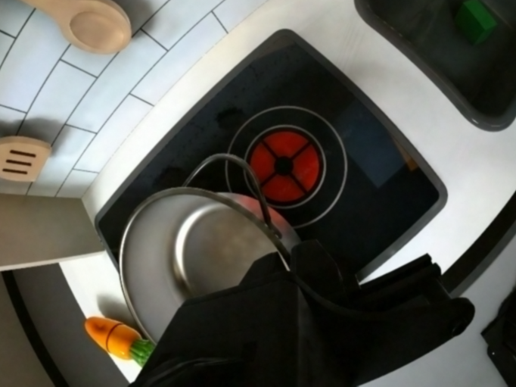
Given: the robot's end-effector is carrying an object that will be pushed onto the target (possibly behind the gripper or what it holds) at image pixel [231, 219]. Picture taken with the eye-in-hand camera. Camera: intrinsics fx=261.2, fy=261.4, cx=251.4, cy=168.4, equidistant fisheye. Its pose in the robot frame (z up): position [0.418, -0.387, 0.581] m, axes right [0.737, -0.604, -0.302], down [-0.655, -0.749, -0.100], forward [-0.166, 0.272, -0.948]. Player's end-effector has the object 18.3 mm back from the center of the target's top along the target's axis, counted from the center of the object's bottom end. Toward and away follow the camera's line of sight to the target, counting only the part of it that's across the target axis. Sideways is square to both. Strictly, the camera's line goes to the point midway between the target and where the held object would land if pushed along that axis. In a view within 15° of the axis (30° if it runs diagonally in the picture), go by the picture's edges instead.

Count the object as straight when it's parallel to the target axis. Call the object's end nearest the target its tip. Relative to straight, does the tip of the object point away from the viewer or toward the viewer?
toward

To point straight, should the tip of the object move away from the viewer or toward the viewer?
away

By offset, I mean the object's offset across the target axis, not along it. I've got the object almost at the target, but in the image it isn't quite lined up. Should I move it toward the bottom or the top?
top

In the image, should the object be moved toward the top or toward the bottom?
Top

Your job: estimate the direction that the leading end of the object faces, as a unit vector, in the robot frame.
[0.13, 0.02, -0.99]

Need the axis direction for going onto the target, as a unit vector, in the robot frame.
[0.00, 0.00, -1.00]

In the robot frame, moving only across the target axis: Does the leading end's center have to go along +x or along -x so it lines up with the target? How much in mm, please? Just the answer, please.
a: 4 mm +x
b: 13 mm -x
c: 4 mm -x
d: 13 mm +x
d

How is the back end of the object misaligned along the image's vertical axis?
Tilted down
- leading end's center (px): x=235, y=269
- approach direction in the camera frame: [0.30, 0.10, 0.95]
